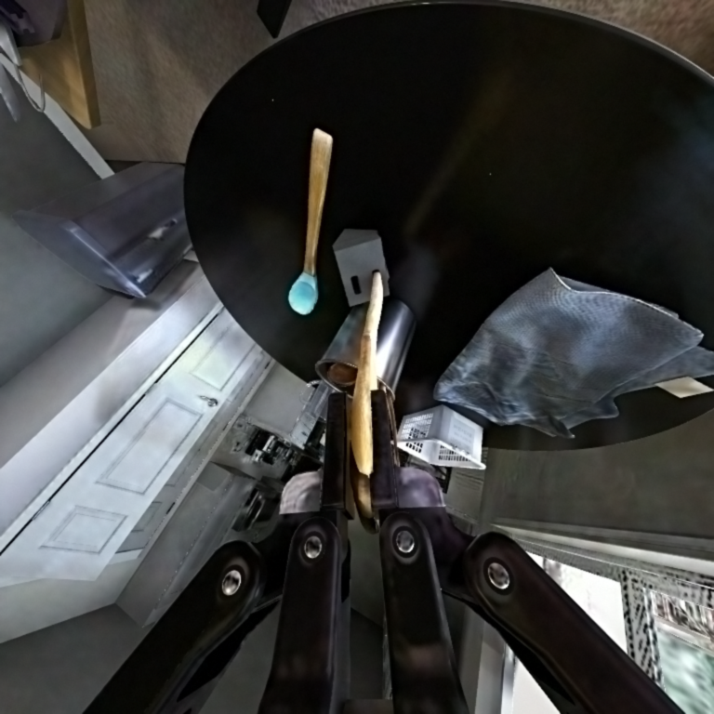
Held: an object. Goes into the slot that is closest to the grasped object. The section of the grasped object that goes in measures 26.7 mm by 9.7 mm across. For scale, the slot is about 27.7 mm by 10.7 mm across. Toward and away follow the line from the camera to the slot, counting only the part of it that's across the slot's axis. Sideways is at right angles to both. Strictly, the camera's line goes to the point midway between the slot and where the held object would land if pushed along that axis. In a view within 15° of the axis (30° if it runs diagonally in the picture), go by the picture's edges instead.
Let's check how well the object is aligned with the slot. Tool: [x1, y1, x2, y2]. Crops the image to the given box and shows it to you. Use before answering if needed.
[330, 240, 430, 340]
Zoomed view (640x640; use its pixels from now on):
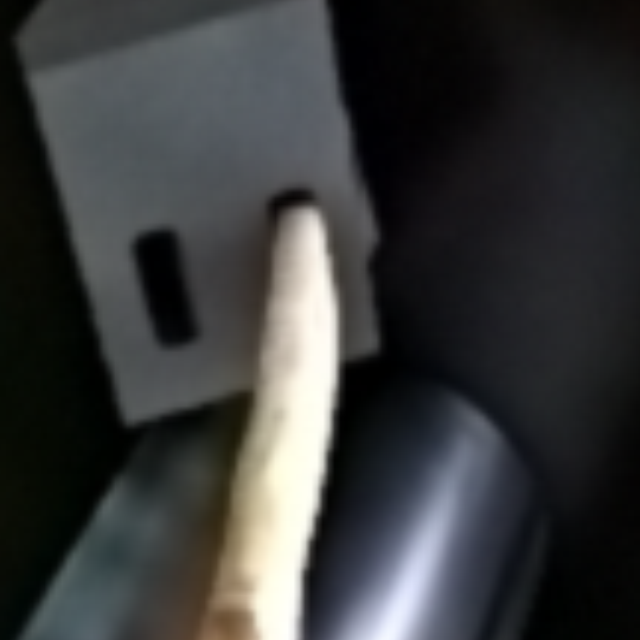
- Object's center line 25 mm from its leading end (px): [304, 295]
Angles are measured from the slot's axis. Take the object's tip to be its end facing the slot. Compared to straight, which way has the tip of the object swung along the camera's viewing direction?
Away from the camera
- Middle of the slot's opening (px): [301, 250]
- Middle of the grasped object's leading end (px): [307, 265]
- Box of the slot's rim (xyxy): [269, 188, 330, 309]
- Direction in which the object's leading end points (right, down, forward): [0.10, -0.51, 0.85]
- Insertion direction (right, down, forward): [-0.15, -0.61, 0.78]
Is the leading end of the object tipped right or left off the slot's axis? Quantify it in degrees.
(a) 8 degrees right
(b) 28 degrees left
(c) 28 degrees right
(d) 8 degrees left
a
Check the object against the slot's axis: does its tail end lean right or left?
Left
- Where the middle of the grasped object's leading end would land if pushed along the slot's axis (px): [299, 251]
